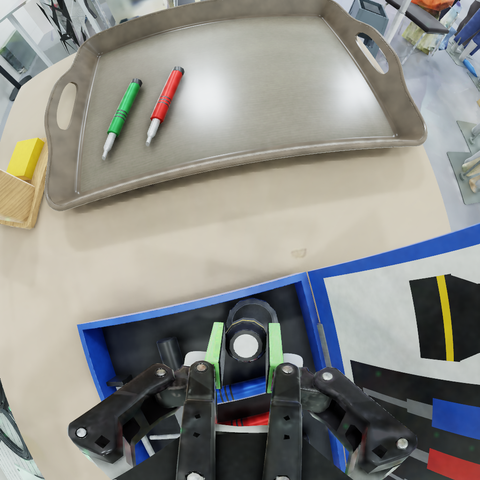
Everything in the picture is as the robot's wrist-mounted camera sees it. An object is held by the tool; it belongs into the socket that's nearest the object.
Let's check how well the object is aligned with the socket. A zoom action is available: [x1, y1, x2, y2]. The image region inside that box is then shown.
[200, 270, 310, 380]
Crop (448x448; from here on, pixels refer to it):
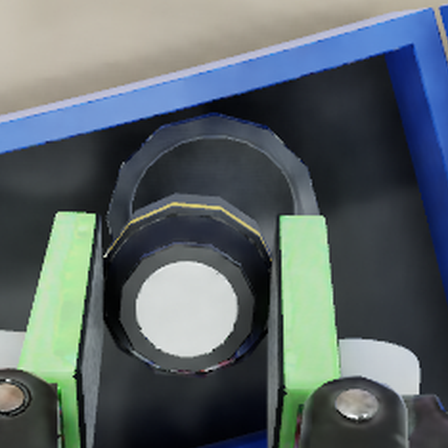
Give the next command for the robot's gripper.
Move the object 4.2 mm right and 7.1 mm toward the top of the picture. Then slide it straight in.
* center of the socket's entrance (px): [213, 219]
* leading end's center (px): [190, 272]
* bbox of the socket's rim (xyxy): [127, 136, 298, 300]
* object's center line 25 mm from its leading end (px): [186, 310]
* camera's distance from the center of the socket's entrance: 18.5 cm
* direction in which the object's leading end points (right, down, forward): [0.05, 0.17, 0.98]
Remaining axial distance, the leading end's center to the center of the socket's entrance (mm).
Can't tell exactly from nearly end-on: probably 8 to 28 mm. A look from the side would help.
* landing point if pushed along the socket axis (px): [190, 257]
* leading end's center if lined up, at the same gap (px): [215, 233]
